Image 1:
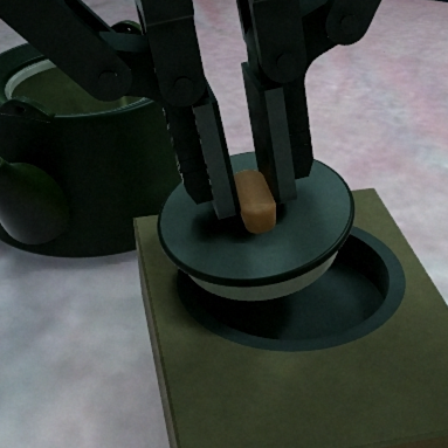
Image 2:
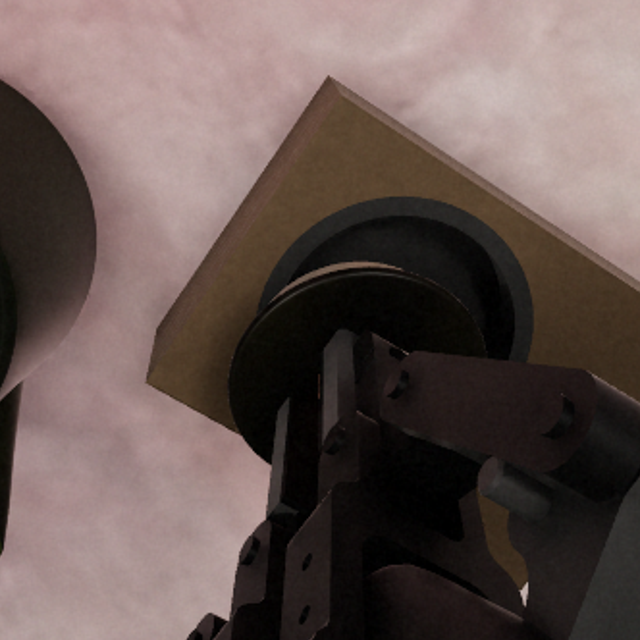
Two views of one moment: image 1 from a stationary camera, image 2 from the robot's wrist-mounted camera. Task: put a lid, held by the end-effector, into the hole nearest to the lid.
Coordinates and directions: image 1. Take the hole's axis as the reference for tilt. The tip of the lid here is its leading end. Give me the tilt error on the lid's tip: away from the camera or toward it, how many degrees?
Away from the camera, 9°
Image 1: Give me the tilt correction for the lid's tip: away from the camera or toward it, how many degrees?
Toward the camera, 9°
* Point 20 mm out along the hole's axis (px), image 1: x=291, y=220
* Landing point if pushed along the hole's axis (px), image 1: x=260, y=261
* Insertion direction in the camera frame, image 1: [-0.01, 0.82, 0.58]
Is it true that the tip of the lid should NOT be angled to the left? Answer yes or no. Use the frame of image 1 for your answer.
no
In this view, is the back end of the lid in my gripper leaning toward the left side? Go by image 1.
Yes
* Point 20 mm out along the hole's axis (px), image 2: x=411, y=369
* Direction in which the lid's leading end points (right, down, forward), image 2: [-0.12, -0.39, 0.91]
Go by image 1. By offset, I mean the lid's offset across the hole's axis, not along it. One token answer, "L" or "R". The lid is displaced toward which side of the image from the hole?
L
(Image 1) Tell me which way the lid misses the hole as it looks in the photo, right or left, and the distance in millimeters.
Left, 9.3 millimeters
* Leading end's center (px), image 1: x=260, y=243
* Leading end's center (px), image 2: x=351, y=349
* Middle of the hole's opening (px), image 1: x=291, y=275
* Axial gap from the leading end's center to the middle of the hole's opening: 6.8 mm
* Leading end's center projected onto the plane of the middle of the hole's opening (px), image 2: x=348, y=337
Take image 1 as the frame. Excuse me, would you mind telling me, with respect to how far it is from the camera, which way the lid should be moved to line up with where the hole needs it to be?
Nearer the camera
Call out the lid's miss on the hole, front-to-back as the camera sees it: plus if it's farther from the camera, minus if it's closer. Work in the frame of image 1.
+7.4 mm
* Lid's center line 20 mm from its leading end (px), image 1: x=252, y=193
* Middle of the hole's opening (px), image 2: x=396, y=332
